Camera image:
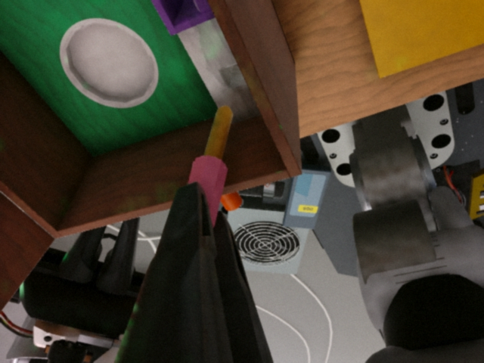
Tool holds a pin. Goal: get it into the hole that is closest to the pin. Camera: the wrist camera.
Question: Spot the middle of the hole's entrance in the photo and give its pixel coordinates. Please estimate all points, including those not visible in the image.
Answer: x=234, y=75
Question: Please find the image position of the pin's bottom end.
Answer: x=226, y=108
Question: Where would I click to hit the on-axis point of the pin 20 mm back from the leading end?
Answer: x=215, y=146
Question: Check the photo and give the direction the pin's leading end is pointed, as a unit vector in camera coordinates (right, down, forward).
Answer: [0.15, -0.77, 0.62]
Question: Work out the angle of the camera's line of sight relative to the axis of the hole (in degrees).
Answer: 30.0
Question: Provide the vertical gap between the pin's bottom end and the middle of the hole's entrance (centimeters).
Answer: 0.78
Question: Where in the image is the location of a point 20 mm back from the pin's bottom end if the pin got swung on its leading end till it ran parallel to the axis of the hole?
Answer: x=220, y=141
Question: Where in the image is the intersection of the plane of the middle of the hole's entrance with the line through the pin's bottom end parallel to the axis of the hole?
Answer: x=227, y=97
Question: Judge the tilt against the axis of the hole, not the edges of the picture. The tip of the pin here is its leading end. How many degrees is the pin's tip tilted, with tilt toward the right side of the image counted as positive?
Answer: 4.2°
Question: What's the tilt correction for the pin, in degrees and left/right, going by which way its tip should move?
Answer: 4.2° left
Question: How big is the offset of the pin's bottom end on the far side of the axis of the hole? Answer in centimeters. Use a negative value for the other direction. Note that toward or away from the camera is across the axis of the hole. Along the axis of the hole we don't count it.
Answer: +0.95
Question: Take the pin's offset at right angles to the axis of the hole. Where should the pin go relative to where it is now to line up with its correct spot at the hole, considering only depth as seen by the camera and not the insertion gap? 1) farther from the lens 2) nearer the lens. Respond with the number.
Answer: 2
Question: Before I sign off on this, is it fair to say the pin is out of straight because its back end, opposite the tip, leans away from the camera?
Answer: Yes
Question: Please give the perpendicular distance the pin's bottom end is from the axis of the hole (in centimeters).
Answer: 0.96
